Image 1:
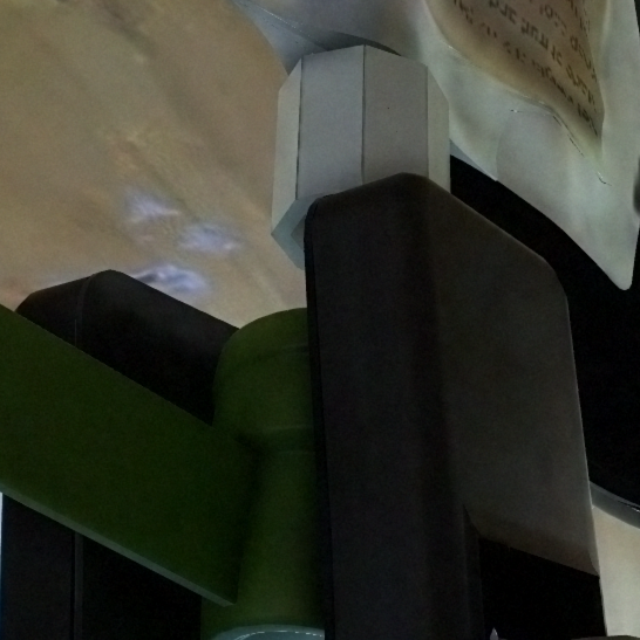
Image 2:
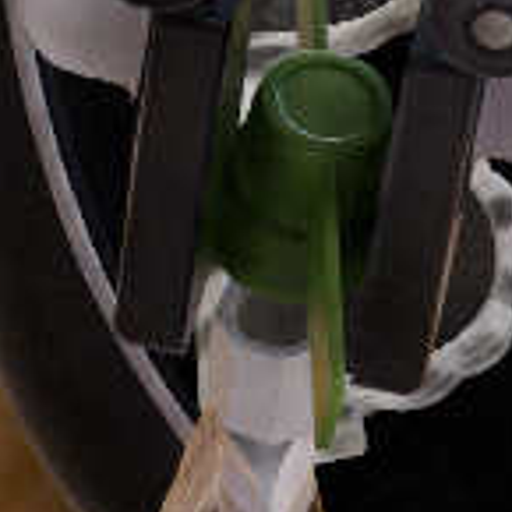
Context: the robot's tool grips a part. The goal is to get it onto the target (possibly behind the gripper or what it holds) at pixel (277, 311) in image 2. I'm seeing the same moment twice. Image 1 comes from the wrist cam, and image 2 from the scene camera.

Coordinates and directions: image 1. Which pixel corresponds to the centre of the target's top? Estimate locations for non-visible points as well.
(361, 236)
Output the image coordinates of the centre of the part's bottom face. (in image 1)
(355, 377)
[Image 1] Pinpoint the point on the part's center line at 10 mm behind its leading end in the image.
(330, 513)
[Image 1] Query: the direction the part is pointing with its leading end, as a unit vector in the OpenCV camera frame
[0.12, -0.78, 0.61]
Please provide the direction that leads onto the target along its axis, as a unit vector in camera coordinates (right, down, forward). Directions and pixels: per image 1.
[-0.03, -0.81, 0.58]
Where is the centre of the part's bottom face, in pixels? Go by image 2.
(293, 231)
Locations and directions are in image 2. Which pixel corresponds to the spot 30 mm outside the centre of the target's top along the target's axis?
(302, 86)
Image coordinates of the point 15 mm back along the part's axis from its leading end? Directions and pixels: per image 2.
(320, 134)
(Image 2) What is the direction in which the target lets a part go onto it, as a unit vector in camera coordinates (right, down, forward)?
[-0.09, 0.70, 0.71]
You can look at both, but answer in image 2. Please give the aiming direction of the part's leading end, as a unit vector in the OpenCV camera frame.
[-0.18, 0.59, 0.79]
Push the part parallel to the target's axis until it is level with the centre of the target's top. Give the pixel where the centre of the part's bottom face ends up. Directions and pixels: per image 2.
(284, 309)
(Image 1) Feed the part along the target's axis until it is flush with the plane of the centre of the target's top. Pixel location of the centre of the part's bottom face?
(357, 241)
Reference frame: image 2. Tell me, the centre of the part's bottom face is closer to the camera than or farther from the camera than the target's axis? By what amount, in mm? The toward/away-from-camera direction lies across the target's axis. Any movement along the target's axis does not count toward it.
0.4 mm farther
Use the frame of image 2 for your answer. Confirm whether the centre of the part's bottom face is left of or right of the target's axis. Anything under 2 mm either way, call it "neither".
neither
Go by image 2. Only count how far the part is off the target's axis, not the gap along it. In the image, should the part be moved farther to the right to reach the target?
No
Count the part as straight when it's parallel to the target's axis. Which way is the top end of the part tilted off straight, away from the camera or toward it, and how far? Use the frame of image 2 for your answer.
Toward the camera, 7 degrees
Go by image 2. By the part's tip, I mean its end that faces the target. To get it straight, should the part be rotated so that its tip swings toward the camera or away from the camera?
Toward the camera
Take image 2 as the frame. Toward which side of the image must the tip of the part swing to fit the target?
Right
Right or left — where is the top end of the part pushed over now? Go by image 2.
It is pushed over to the right.
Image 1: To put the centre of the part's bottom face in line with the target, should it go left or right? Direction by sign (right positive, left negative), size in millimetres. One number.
0.3
